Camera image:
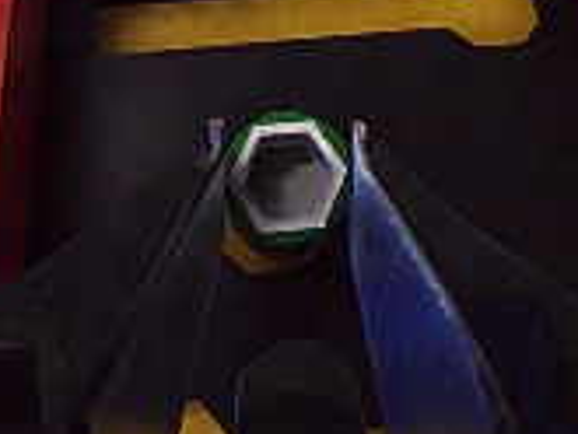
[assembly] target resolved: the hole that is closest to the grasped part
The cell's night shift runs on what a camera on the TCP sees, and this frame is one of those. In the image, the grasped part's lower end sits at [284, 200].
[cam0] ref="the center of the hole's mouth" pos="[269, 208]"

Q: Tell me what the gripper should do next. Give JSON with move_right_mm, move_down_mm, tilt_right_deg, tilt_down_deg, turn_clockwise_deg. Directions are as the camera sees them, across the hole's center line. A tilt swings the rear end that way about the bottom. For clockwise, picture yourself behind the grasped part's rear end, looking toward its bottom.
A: {"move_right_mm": -3.0, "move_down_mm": -0.1, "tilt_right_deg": 0, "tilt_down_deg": -5, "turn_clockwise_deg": 0}
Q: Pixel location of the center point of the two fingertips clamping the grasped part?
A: [286, 155]
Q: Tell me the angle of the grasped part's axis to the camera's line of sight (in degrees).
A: 10 deg
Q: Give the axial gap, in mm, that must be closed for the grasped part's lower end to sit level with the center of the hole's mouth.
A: Unclear from nearly end-on: roughly 0 to 14 mm. A look from the side would settle it.
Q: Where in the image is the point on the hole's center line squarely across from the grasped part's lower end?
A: [269, 199]
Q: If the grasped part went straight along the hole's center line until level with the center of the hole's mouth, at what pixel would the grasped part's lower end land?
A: [283, 208]
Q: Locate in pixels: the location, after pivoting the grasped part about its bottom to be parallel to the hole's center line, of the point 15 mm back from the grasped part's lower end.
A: [286, 178]
